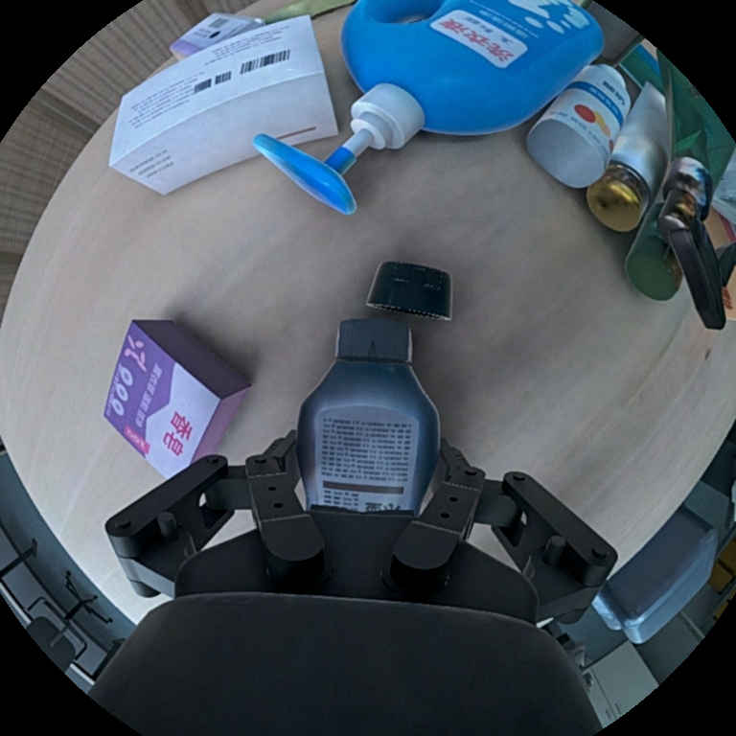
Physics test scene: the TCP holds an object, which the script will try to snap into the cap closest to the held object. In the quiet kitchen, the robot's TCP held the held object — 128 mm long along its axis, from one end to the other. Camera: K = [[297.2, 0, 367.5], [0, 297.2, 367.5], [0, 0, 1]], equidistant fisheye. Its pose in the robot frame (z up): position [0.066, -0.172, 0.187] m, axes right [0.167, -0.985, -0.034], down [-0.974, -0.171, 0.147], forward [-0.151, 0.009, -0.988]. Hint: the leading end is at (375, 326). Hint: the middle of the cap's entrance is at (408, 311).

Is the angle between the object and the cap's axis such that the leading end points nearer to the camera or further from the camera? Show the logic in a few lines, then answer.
If it were straight, the object would be seen about 91° from end-on
It's seen about 79° from end-on
Its back end leans 91 - 79 = 12° nearer to the camera, so its leading end points further from the camera
Answer: Further
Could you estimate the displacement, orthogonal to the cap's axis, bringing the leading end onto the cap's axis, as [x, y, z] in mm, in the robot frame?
[0.0, -13.9, 2.3]
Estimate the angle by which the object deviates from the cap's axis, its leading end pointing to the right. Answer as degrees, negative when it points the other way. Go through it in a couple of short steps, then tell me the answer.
Leading end at (375, 326)
50 mm back along its center line: (368, 433)
If it were straight, that would be at (357, 426)
The difference has a component of 12.0 px to the right
At about 2.08 px/mm, that's 12.0 / 2.08 = 5.8 mm
Its back end leans asin(5.8 / 50) = 7° that way, so its leading end points to the left
Answer: -7
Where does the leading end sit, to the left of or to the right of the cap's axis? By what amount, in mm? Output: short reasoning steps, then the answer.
Leading end at (375, 326), cap at (408, 311)
Gap along the axis ≈ 9.2 mm
Pushed straight in, it lands at (378, 306)
Its miss has a component of 30.2 px to the left
Scale that way ≈ 2.16 px/mm
Offset = 30.2 / 2.16 = 14.0 mm
Answer: Left, 14.0 mm
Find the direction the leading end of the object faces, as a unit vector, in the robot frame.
[0.97, 0.11, -0.20]
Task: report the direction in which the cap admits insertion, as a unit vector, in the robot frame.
[1.00, 0.00, 0.01]
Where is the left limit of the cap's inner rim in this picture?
(371, 305)
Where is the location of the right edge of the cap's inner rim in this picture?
(444, 318)
